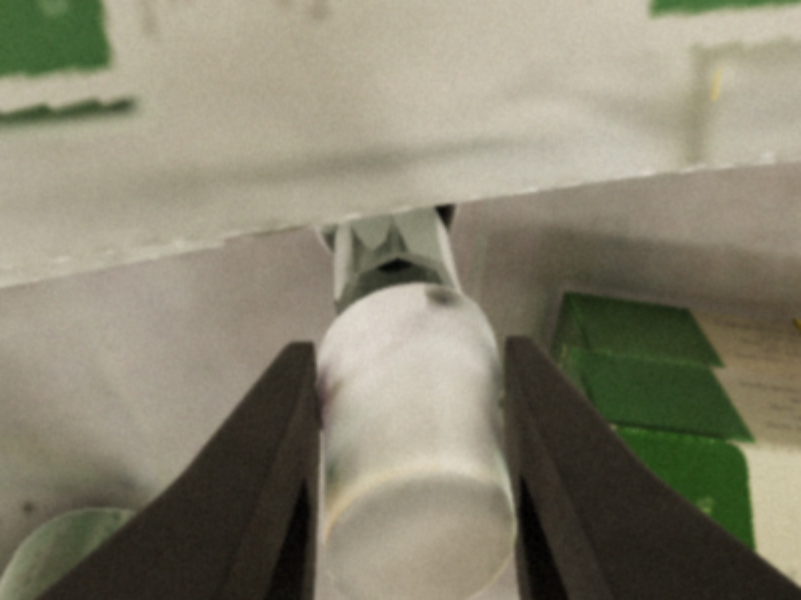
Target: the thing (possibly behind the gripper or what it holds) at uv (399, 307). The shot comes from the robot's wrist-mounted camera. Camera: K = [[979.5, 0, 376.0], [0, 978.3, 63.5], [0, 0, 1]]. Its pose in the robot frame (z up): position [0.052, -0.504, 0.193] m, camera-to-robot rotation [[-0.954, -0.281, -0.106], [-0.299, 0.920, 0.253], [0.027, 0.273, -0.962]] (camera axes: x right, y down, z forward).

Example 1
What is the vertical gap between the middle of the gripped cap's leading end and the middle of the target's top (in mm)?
15.0
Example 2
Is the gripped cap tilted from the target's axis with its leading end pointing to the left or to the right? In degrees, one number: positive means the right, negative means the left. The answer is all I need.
1
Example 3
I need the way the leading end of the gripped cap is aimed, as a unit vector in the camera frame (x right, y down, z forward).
[-0.02, -0.32, 0.95]
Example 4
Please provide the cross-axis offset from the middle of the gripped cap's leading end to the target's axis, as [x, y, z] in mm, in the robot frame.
[-0.6, 1.9, 0.0]
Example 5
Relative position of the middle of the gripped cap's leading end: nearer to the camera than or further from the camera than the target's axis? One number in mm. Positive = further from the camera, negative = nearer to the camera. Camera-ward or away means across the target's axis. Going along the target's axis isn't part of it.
-2.0
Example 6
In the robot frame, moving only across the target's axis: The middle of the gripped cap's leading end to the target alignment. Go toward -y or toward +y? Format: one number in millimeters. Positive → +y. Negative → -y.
1.9
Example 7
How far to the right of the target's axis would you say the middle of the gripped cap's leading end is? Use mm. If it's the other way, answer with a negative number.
0.2
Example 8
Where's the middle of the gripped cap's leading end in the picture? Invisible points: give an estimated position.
[405, 355]
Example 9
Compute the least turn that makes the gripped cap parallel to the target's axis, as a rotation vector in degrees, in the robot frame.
[3, 0, 0]
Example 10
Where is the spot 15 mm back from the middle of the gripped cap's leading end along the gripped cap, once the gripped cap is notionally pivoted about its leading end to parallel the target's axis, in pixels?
[413, 434]
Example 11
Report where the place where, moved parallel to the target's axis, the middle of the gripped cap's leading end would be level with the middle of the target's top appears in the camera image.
[399, 294]
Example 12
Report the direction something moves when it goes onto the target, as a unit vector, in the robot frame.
[0.00, 0.00, -1.00]
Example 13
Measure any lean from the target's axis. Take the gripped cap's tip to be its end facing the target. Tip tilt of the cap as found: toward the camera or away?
As found, the tip is tilted 3° toward the camera.
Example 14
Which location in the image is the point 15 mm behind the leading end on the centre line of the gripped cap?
[411, 440]
